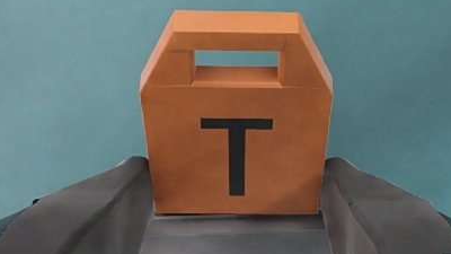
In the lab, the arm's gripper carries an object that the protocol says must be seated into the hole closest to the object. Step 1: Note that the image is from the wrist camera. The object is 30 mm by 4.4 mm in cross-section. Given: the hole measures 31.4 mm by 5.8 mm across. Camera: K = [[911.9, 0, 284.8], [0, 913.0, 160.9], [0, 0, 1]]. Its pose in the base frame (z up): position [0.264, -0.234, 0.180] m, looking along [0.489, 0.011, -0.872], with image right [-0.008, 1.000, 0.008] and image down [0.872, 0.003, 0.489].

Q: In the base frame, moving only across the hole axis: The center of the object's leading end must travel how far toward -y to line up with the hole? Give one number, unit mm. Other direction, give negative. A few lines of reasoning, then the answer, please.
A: Move to the right ≈ 0.2 mm, along [-0.09, 0.99, -0.10]
Move away from the viewer ≈ 2.4 mm, along [-0.40, -0.13, -0.91]
y: 0.2 × 0.99 + 2.4 × -0.13 = -0.1 mm
=> 0.1
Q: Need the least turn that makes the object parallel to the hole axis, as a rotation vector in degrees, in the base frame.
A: [2, -1, 4]
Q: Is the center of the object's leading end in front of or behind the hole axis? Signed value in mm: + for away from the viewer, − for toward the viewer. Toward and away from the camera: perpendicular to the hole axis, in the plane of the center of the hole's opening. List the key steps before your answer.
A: Leading end at (237, 204), hole at (238, 201)
Gap along the axis ≈ 2.3 mm
Pushed straight in, it lands at (238, 211)
Its miss has a component of 10.4 px toward the viewer
Scale that way ≈ 4.38 px/mm
Offset = 10.4 / 4.38 = 2.4 mm
=> -2.4
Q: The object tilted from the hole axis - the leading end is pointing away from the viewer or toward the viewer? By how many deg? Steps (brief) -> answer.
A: If it were straight, the object would be seen about 34° from end-on
It's seen about 33° from end-on
Its back end leans 34 - 33 = 1° toward the viewer, so its leading end points away from the viewer
=> away, 1 deg
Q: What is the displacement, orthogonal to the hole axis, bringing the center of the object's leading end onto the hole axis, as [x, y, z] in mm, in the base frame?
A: [-1.0, -0.1, -2.2]
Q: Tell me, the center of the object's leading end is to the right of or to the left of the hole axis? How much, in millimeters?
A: left, 0.2 mm
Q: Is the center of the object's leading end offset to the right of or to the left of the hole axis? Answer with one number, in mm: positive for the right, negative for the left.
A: -0.2
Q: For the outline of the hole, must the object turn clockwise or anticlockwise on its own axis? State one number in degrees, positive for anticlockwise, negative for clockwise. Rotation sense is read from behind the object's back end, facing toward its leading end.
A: 0
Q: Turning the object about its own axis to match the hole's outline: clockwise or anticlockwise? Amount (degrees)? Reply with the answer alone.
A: 0 deg
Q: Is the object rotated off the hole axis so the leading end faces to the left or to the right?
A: left
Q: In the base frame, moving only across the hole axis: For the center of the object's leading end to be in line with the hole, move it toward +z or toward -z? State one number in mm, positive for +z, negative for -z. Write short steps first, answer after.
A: Move to the right ≈ 0.2 mm, along [-0.09, 0.99, -0.10]
Move away from the viewer ≈ 2.4 mm, along [-0.40, -0.13, -0.91]
z: 0.2 × -0.1 + 2.4 × -0.91 = -2.2 mm
=> -2.2
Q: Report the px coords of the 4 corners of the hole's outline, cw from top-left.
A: (156, 191), (320, 186), (321, 211), (154, 216)
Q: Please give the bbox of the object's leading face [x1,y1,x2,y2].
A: [155, 194, 318, 215]
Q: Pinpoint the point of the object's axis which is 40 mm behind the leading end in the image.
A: (236, 58)
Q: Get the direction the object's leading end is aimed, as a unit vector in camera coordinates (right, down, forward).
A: [-0.04, 0.59, 0.81]
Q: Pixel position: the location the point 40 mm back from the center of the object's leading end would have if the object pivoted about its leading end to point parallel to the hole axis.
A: (218, 55)
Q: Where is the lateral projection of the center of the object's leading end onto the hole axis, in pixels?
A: (237, 194)
